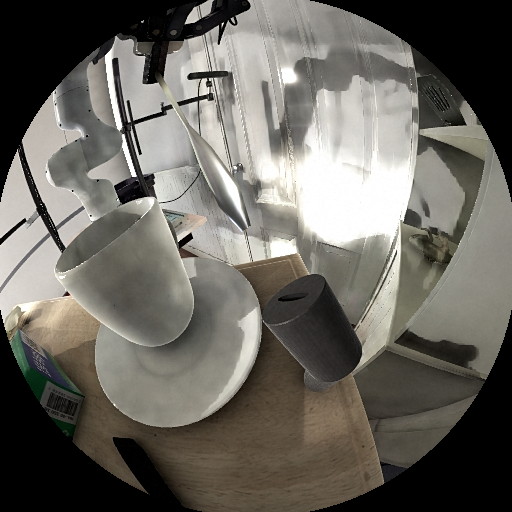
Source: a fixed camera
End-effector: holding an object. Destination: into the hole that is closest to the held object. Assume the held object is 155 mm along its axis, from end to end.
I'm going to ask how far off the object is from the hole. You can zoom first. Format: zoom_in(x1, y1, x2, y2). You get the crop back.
zoom_in(140, 60, 410, 330)
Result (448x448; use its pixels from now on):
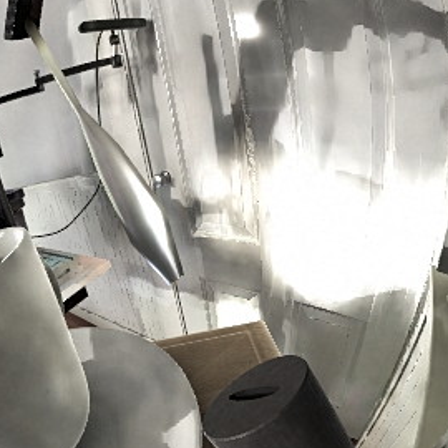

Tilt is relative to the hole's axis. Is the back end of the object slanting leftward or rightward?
It slants rightward.

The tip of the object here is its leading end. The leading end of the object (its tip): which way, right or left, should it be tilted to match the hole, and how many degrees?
Right, 7°

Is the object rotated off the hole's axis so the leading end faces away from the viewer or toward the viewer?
Toward

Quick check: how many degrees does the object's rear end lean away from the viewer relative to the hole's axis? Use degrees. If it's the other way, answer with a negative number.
4

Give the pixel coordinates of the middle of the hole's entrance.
(252, 393)

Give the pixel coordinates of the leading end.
(176, 280)

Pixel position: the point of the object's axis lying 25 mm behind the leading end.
(130, 199)

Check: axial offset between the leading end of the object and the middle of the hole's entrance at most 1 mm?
No

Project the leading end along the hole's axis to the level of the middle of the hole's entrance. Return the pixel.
(255, 389)

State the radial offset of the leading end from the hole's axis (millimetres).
2
